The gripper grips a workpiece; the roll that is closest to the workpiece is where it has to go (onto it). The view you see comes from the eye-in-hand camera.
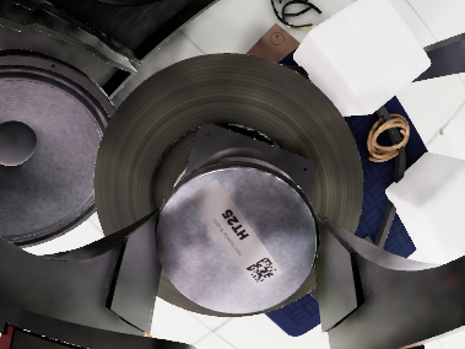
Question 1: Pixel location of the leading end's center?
(240, 198)
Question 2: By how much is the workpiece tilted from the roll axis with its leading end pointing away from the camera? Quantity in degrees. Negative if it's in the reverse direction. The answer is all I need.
-1
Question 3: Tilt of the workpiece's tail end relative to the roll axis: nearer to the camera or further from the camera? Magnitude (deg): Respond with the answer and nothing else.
Further, 1°
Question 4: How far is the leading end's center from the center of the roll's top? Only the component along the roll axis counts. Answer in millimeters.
Unclear from this far: about 0 to 17 mm. A closer look would settle it.
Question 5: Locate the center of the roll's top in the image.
(223, 201)
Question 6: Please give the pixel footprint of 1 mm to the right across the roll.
1.3
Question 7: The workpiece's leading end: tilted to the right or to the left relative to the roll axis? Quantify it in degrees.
0°
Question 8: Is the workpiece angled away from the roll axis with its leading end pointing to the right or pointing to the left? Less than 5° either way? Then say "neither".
neither
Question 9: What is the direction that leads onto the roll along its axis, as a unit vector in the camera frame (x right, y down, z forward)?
[0.02, -0.26, 0.97]
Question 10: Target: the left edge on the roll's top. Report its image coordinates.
(92, 176)
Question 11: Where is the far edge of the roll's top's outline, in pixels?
(204, 315)
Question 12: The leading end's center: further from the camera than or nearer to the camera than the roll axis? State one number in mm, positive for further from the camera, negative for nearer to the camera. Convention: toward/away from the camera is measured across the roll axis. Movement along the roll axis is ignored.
-7
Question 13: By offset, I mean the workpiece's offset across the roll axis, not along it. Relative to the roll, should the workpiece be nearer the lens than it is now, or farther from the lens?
Farther
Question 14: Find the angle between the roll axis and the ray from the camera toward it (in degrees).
16°
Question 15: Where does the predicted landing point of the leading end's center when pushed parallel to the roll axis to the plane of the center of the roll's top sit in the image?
(240, 195)
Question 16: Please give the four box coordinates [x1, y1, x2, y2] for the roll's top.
[93, 52, 363, 317]
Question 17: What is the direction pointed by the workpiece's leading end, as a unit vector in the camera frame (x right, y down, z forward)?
[0.03, -0.28, 0.96]
